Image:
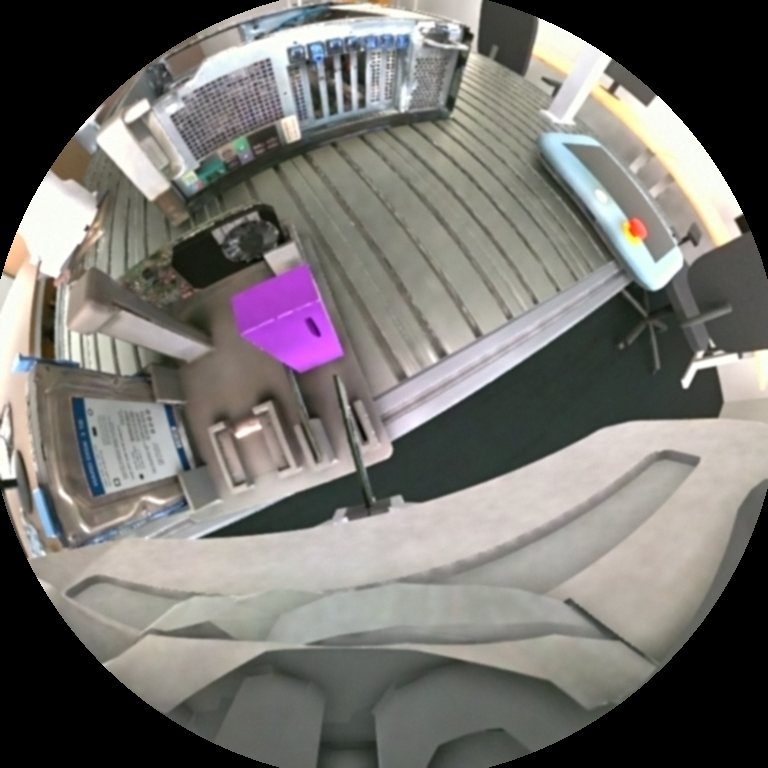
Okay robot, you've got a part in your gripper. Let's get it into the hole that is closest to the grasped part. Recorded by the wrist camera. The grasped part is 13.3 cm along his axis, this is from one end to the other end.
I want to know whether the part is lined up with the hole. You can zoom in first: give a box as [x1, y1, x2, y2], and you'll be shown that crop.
[170, 250, 510, 590]
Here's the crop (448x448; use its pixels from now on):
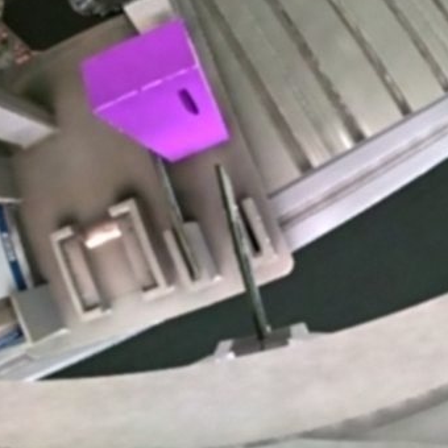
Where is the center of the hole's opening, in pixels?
(189, 103)
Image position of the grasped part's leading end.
(222, 171)
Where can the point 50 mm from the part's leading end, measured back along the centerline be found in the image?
(255, 303)
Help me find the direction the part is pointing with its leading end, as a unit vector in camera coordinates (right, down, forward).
[-0.25, -0.96, 0.13]
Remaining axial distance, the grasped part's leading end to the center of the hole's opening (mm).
30.7 mm
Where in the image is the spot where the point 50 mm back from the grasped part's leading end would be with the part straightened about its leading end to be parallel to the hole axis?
(273, 296)
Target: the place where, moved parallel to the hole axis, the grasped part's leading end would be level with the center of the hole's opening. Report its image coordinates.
(195, 98)
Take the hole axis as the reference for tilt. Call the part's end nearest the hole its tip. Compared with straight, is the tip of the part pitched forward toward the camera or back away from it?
The tip is pitched back away from the camera.
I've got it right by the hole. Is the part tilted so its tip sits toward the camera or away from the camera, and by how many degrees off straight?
Tip away from the camera, 1.7°
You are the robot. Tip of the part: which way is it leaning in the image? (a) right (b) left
a
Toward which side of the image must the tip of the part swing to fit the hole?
Left
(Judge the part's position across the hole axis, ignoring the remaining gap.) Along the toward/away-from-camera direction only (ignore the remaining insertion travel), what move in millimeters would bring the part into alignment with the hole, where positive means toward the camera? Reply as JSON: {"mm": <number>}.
{"mm": -3.1}
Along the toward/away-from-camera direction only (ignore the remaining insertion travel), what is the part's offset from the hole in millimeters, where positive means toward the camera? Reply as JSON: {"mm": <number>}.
{"mm": 3.1}
